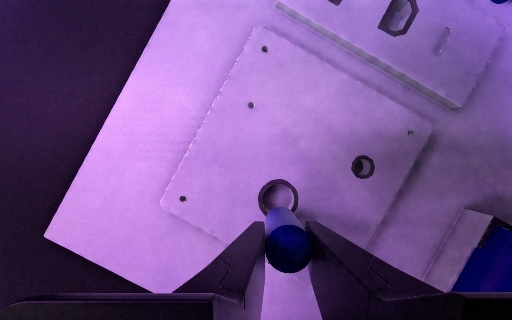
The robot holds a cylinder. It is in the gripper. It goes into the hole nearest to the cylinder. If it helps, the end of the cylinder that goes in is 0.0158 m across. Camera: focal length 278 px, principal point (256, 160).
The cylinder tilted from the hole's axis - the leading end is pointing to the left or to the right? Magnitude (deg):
4° right
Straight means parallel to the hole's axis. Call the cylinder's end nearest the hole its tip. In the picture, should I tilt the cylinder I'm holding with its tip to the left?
Yes
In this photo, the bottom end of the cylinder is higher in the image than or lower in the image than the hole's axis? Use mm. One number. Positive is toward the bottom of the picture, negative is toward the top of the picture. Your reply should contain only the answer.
9.6
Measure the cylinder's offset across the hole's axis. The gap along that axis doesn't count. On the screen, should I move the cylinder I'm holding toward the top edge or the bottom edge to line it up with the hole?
top
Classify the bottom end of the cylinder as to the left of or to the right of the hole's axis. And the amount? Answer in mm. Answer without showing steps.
0.1 mm right
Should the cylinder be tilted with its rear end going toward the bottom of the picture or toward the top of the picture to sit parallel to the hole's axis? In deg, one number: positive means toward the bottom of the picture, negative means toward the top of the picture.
5
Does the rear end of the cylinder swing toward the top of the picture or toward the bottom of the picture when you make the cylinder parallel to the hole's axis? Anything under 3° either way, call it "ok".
Down
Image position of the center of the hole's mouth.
(278, 199)
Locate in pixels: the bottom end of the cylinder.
(280, 222)
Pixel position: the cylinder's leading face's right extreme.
(296, 222)
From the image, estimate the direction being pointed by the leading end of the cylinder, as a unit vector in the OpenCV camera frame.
[0.04, 0.05, 1.00]
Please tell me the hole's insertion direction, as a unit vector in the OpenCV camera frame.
[-0.04, -0.03, 1.00]
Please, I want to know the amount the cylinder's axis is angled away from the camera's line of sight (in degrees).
10
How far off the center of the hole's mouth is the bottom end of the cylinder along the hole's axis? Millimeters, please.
Unclear from nearly end-on: probably 1 to 17 mm. A side view would settle it.
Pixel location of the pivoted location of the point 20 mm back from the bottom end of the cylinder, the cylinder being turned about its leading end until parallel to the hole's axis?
(286, 234)
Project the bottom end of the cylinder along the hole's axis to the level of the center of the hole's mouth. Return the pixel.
(278, 217)
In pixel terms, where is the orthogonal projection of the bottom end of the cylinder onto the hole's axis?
(280, 203)
